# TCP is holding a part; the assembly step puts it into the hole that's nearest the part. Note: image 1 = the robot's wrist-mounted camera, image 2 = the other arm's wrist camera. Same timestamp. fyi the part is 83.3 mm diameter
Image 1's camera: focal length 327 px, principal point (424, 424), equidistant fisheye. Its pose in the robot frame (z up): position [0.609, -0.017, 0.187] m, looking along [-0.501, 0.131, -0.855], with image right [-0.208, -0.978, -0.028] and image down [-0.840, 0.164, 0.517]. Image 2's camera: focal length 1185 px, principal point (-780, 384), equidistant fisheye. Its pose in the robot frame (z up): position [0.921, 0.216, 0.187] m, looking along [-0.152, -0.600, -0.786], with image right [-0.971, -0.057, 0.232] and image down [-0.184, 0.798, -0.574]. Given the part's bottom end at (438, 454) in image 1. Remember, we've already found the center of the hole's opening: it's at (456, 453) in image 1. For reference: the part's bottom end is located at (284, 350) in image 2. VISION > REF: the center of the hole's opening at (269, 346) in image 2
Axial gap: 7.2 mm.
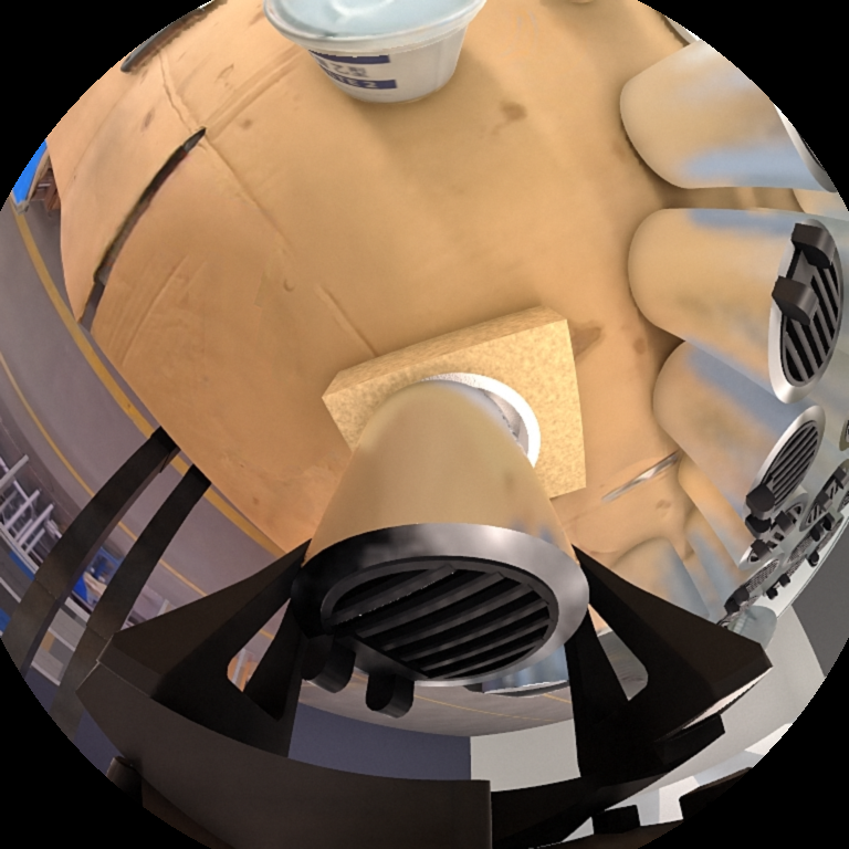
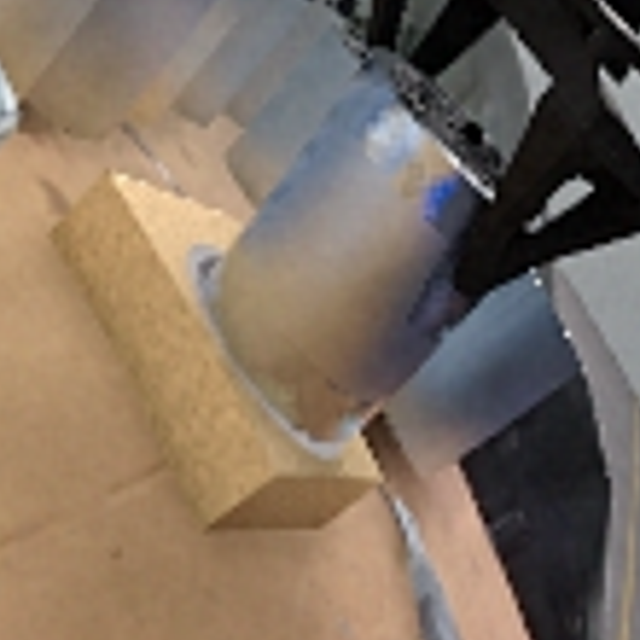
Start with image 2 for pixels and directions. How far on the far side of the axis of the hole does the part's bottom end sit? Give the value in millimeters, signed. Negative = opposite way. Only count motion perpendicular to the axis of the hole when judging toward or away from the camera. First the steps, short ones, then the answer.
Image 2: leading end at (284, 350), hole at (269, 346)
Image 1: leading end at (438, 454), hole at (456, 453)
Let g be the gap along the axis, d the offset away from image 2's camera, and s the offset downward in image 2
s ≈ 4.9 mm
In image 2 it looks 3.8 mm out along the axis: 0.95 g + 0.3 d = 3.8
In image 1 it looks -9.6 mm across the axis (right is positive): 0.54 d - 0.84 s = -9.6
Solving: g = 7.2 mm, d = -10.2 mm
Final answer: -10.2

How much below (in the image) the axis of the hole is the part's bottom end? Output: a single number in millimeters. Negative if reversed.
4.9

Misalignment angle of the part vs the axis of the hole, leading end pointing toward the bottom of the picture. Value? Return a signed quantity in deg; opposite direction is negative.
5

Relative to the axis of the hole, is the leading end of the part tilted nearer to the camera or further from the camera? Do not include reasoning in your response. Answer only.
Further

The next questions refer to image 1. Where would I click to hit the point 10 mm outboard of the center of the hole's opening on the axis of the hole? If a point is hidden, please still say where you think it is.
(457, 464)

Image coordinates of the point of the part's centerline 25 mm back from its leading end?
(438, 478)

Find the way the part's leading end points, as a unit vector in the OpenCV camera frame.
[0.03, -0.38, 0.92]

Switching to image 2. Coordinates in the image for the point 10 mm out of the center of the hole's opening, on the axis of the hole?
(287, 330)

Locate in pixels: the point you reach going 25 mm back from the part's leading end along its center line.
(324, 305)

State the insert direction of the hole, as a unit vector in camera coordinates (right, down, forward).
[-0.23, 0.57, 0.79]

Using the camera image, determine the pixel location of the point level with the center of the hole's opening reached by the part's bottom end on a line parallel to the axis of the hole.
(271, 362)

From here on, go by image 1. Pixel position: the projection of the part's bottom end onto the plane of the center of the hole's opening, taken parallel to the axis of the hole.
(438, 446)
